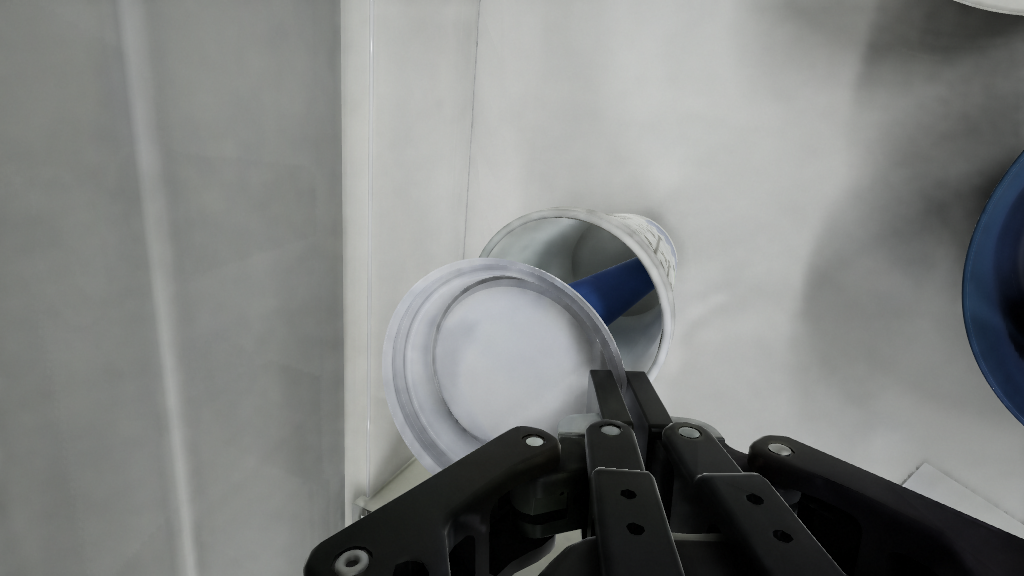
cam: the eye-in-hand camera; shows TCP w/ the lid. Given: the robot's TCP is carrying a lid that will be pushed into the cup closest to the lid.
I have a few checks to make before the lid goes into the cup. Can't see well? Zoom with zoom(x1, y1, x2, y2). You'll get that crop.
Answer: zoom(380, 166, 790, 576)
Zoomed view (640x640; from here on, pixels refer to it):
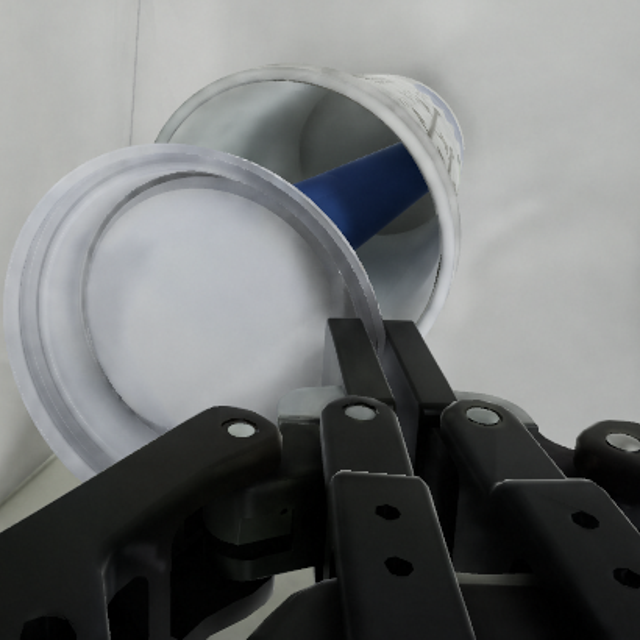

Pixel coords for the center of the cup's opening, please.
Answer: (282, 233)

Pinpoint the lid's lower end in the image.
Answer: (212, 319)

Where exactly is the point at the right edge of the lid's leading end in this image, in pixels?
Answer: (364, 345)

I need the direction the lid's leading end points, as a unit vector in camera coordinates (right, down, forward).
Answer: [0.38, -0.19, 0.91]

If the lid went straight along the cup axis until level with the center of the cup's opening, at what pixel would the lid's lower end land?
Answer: (262, 275)

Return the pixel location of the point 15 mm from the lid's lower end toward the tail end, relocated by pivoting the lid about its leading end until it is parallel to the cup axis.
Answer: (184, 343)

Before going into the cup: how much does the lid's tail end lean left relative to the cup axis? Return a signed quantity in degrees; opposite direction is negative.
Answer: -3.1

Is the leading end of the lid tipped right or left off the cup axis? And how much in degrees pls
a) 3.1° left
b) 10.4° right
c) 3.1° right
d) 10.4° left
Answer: a

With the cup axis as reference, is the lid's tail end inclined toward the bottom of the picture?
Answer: No

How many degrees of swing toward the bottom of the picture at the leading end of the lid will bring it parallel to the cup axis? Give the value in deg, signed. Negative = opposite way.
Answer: -2.5

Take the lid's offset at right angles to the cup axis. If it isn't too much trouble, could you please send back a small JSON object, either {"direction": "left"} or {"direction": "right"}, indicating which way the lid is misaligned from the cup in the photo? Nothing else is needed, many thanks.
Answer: {"direction": "left"}

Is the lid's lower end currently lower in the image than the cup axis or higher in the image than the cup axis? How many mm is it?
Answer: 13 mm lower

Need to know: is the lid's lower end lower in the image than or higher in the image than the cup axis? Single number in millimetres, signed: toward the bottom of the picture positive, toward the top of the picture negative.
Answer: 13
